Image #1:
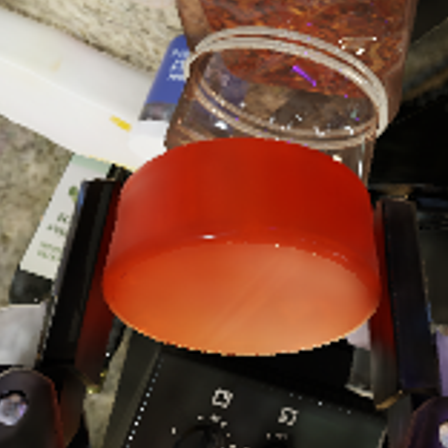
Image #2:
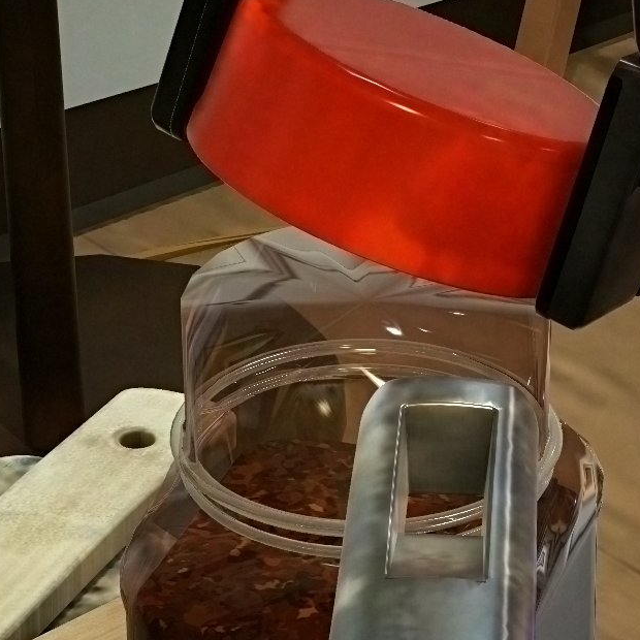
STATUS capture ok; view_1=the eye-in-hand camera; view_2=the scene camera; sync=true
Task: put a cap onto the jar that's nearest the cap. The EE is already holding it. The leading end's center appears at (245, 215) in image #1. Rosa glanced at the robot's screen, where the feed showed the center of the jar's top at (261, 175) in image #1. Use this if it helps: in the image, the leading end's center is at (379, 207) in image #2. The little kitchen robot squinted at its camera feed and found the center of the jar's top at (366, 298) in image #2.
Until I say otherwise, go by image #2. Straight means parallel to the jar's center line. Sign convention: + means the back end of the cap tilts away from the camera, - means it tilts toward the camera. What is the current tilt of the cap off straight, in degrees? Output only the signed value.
+10

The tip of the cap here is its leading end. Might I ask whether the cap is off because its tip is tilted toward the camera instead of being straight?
Yes

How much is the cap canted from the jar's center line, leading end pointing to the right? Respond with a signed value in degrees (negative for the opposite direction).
-21

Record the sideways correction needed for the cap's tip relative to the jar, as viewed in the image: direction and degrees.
Right, 21°

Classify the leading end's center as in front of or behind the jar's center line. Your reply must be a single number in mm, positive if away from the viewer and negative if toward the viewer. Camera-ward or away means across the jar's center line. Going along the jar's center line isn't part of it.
4.3

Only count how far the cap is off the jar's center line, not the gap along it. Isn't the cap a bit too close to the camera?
No

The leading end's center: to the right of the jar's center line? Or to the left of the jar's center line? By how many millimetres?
Right, 1.8 mm

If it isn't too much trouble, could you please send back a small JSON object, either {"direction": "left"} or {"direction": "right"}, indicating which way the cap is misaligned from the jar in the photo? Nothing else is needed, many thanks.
{"direction": "right"}
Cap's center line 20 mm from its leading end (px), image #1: (241, 299)
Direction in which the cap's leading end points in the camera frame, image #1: [0.03, -0.74, 0.68]
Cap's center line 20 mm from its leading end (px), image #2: (432, 73)
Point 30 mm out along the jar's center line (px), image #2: (365, 99)
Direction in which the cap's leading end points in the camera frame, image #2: [-0.36, 0.89, 0.28]
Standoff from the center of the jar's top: 11.9 mm
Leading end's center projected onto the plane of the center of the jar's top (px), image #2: (379, 284)
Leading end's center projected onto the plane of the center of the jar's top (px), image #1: (259, 168)
